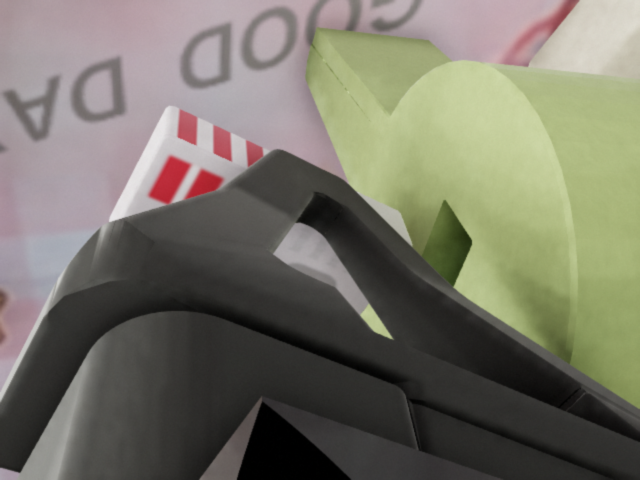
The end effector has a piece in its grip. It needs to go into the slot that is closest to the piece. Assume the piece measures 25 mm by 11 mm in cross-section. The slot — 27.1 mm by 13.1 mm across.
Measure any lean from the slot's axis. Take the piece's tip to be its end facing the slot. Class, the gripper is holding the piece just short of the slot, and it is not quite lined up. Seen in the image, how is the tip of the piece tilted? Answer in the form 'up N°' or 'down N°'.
down 21°

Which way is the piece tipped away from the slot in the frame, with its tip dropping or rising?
dropping

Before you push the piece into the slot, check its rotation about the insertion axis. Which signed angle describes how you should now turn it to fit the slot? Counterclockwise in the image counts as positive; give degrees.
-2°

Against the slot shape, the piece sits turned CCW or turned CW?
CCW

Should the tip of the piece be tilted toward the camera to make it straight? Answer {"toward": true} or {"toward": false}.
{"toward": true}
